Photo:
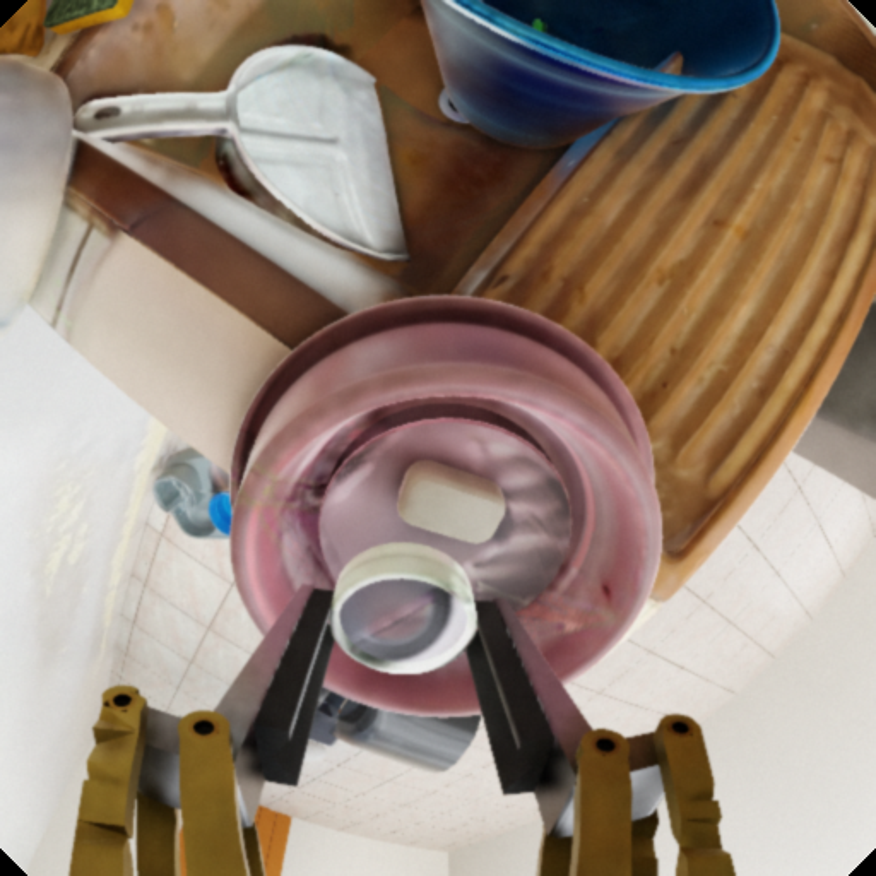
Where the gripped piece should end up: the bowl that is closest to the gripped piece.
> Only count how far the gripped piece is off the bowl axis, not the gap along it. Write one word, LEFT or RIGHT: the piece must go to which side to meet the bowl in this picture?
RIGHT
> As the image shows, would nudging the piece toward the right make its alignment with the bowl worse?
No
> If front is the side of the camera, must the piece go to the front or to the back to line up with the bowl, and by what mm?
To the back, 3.0 mm.
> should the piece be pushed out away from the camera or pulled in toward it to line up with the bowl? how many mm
pushed out away from the camera, 3.0 mm
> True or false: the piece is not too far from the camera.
True
